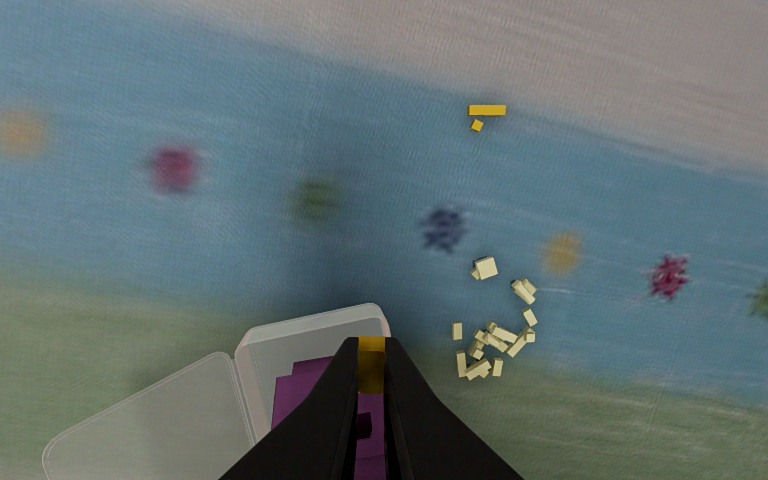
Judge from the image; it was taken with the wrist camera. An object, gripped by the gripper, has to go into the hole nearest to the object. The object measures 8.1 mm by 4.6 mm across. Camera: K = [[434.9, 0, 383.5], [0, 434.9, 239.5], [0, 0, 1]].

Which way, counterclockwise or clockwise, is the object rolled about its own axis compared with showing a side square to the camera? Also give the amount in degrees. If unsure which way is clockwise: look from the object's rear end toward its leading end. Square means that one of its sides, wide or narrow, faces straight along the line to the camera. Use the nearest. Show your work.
Across its leading end, its midline runs from (356, 388) to (386, 389)
Square to the camera, that would run from (356, 388) to (386, 388)
So it's rolled about 1° clockwise
Answer: 1 degree clockwise
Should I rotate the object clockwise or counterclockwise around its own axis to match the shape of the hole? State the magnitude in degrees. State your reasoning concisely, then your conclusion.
Across its leading end, its midline runs from (356, 388) to (386, 389)
Matched to the hole, that would run from (356, 390) to (386, 387)
So it's rolled about 8° clockwise
Answer: 8 degrees counterclockwise
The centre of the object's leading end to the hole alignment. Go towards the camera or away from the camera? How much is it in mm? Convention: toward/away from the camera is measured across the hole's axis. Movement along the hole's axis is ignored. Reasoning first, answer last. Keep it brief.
Leading end at (371, 388), hole at (351, 427)
Gap along the axis ≈ 24.1 mm
Pushed straight in, it lands at (378, 446)
Its miss has a component of 23.9 px towards the camera
Scale that way ≈ 2.9 px/mm
Offset = 23.9 / 2.9 = 8.2 mm
Answer: 8.2 mm away
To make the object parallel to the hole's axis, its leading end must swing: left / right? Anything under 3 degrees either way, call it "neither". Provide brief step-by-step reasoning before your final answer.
Leading end at (371, 388)
10 mm back along its center line: (371, 360)
If it were straight, that would be at (367, 361)
The difference has a component of 4.1 px right
At about 3.92 px/mm, that's 4.1 / 3.92 = 1.0 mm
Its rear end leans asin(1.0 / 10) = 6° that way, so its leading end points left
Answer: Right
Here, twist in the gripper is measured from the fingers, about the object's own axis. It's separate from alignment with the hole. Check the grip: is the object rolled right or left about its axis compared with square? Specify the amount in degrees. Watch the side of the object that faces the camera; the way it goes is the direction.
1 degree left
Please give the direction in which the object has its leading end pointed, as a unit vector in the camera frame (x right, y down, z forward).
[-0.03, 0.88, 0.48]
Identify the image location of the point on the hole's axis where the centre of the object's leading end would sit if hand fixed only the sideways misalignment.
(341, 371)
